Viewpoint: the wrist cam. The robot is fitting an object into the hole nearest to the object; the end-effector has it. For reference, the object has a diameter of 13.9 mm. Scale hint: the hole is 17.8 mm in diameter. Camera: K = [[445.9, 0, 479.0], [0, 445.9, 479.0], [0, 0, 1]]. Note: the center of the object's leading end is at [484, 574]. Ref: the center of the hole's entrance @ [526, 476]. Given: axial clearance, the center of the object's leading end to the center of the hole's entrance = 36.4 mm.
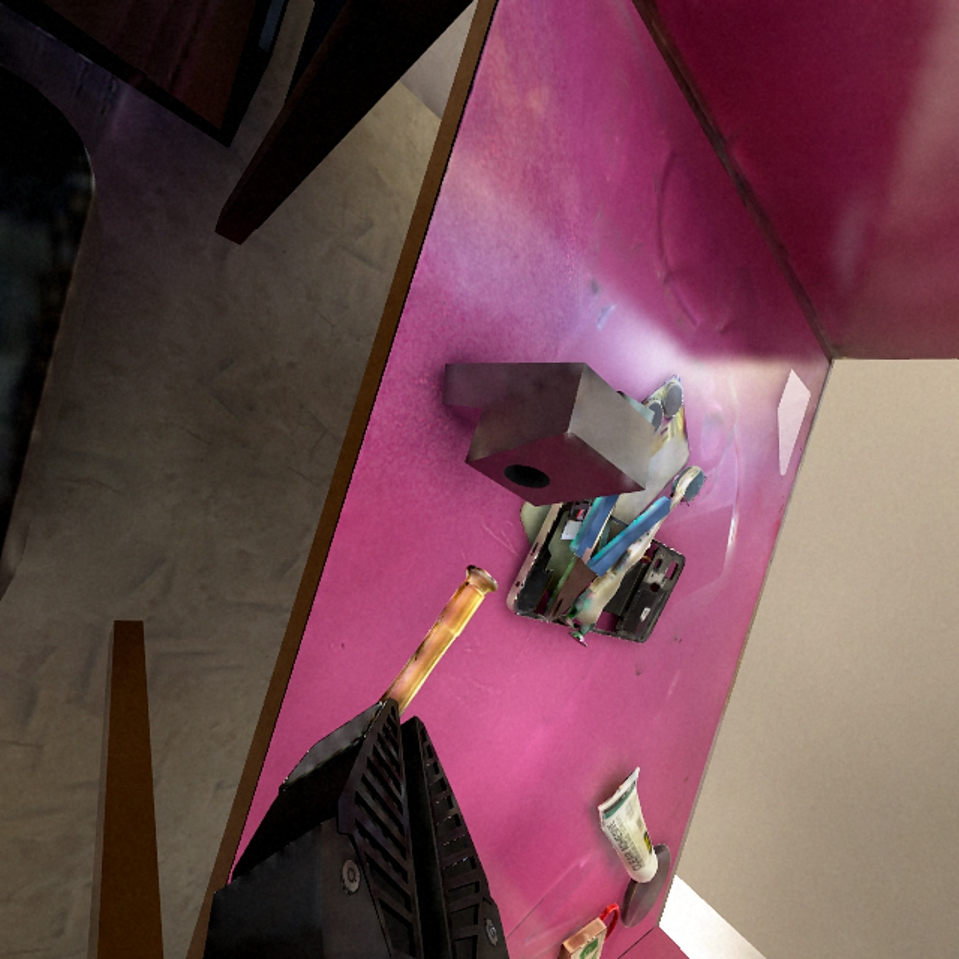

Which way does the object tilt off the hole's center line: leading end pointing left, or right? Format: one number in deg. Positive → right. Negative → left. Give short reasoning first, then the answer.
Leading end at [484, 574]
30 mm back along its center line: [433, 646]
If it were straight, that would be at [459, 660]
The difference has a component of 28.4 px left
At about 3.02 px/mm, that's 28.4 / 3.02 = 9.4 mm
Its rear end leans asin(9.4 / 30) = 18° that way, so its leading end points right
Final answer: 18

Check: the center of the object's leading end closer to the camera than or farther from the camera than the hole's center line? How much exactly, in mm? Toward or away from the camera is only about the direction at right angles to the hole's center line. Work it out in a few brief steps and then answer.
Leading end at [484, 574], hole at [526, 476]
Gap along the axis ≈ 36.4 mm
Pushed straight in, it lands at [510, 484]
Its miss has a component of 12.0 px farther from the camera
Scale that way ≈ 1.08 px/mm
Offset = 12.0 / 1.08 = 11.1 mm
Final answer: Farther, 11.1 mm

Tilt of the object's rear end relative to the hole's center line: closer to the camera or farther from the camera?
Closer

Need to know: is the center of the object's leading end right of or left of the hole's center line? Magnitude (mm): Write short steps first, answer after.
Leading end at [484, 574], hole at [526, 476]
Gap along the axis ≈ 36.4 mm
Pushed straight in, it lands at [510, 484]
Its miss has a component of 13.5 px left
Scale that way ≈ 2.65 px/mm
Offset = 13.5 / 2.65 = 5.1 mm
Final answer: Left, 5.1 mm

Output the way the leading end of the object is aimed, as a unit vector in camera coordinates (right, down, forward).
[0.56, -0.70, 0.43]

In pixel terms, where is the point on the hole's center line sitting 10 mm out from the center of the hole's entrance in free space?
[519, 501]

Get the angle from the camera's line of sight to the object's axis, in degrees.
74°

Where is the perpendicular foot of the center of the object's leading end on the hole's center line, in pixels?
[500, 572]
